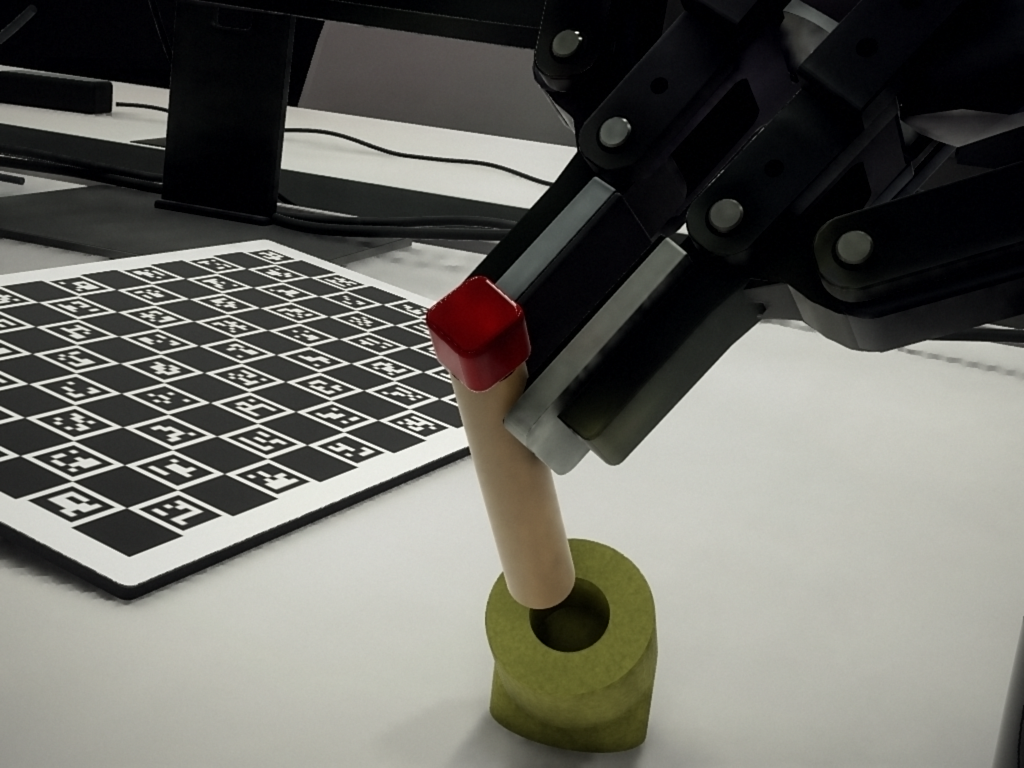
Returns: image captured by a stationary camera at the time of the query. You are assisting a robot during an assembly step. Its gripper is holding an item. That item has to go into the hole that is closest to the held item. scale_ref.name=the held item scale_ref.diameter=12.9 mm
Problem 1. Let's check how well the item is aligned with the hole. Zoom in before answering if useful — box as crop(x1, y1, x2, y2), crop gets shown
crop(430, 450, 710, 730)
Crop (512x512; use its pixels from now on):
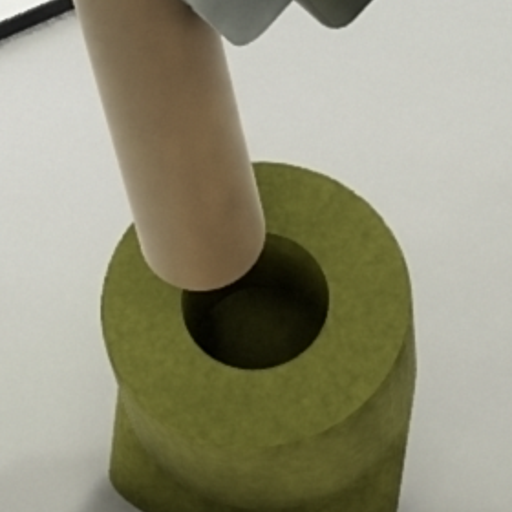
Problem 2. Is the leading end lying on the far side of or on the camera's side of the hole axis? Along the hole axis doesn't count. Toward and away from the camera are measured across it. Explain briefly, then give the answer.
Leading end at (202, 232), hole at (255, 299)
Gap along the axis ≈ 22.9 mm
Pushed straight in, it lands at (222, 320)
Its miss has a component of 13.8 px towards the camera
Scale that way ≈ 8.47 px/mm
Offset = 13.8 / 8.47 = 1.6 mm
Answer: Camera's side
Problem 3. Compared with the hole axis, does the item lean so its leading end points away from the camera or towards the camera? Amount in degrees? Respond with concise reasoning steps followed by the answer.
If it were straight, the item would be seen about 26° from end-on
It's seen about 26° from end-on
Its rear end leans 26 - 26 = 0°
Answer: 0°
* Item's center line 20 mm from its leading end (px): (179, 142)
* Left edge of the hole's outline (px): (182, 315)
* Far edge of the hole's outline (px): (240, 233)
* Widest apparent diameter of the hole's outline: 149 px
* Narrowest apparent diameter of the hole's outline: 137 px
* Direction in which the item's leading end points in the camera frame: [0.13, 0.54, 0.83]
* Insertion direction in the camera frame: [0.11, 0.54, 0.84]
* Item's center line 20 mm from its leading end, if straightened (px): (182, 143)
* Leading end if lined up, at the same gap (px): (237, 210)
